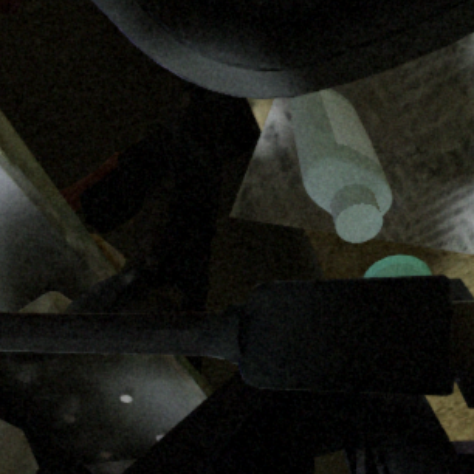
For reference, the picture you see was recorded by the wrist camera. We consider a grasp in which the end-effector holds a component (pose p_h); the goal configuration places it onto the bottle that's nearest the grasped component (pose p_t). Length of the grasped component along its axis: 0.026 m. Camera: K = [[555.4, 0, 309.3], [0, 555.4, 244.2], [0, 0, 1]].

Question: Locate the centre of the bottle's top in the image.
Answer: (359, 223)
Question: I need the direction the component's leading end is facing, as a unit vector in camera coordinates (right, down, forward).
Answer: [-0.05, -0.62, 0.79]
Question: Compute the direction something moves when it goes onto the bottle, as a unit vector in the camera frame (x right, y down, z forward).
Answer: [-0.11, -0.61, 0.79]
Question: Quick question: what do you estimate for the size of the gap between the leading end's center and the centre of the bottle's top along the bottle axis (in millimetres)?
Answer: 32 mm
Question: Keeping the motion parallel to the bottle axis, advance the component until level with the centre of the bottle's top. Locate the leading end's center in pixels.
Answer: (376, 223)
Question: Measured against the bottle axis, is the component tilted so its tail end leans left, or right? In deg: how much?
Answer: Left, 3°
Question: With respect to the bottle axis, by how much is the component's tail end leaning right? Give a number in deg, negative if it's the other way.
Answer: -3
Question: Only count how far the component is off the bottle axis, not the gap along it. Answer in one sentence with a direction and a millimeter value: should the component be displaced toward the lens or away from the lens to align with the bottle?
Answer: It should be displaced 2 mm toward the lens.
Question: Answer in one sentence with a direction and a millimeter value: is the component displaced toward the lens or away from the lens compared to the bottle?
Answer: It is displaced 2 mm away from the lens.
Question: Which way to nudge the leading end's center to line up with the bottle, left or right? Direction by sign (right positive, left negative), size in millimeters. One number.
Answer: -6
